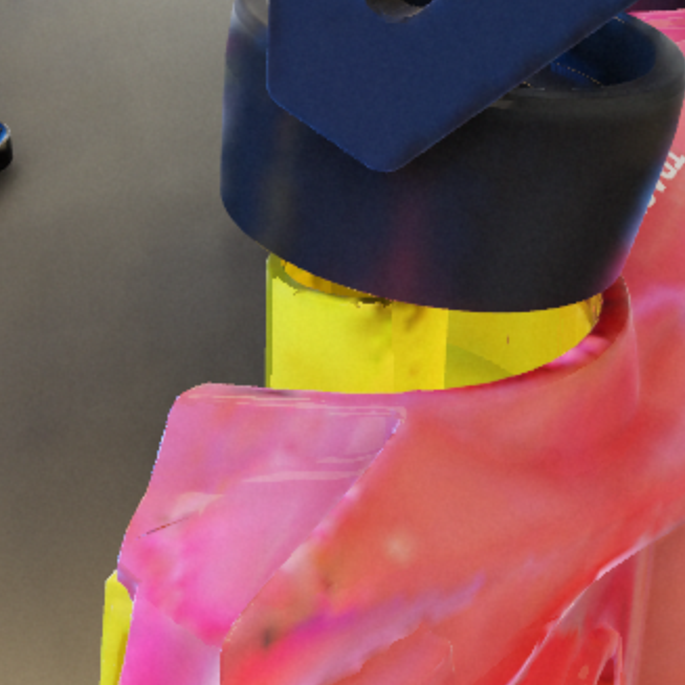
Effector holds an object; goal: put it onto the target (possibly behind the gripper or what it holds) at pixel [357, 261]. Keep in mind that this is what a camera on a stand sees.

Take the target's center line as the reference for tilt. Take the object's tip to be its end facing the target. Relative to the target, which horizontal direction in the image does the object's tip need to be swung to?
Right

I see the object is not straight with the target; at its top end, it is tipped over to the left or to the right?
It is tipped to the right.

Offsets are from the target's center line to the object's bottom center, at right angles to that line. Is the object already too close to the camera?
No

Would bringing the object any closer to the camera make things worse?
No

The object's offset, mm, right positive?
6 mm
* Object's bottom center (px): (417, 216)
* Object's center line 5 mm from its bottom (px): (425, 175)
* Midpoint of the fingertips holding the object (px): (425, 73)
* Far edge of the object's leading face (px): (416, 145)
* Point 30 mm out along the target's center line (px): (365, 0)
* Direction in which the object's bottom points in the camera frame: [-0.09, 0.91, 0.40]
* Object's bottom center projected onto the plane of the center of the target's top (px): (415, 251)
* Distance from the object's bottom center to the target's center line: 7 mm
